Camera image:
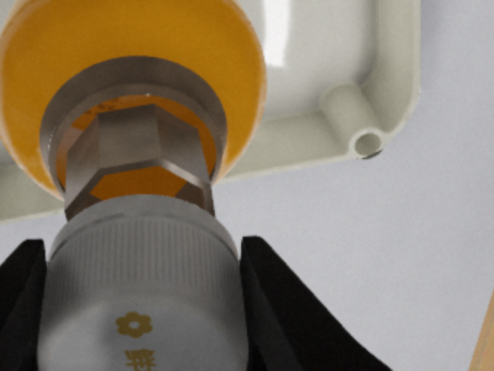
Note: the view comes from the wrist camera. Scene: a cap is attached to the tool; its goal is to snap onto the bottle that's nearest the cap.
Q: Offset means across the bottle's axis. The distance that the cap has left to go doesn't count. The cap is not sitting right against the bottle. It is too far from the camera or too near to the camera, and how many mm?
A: Too far from the camera, by 6.2 mm.
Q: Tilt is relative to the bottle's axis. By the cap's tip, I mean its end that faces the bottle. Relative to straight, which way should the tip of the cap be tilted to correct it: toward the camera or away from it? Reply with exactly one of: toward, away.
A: away
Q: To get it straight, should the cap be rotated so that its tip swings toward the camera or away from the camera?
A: Away from the camera
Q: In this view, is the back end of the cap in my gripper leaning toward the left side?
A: Yes
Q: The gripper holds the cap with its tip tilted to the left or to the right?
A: The tip is tilted to the right.
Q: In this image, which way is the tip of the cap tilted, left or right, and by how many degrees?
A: Right, 4 degrees
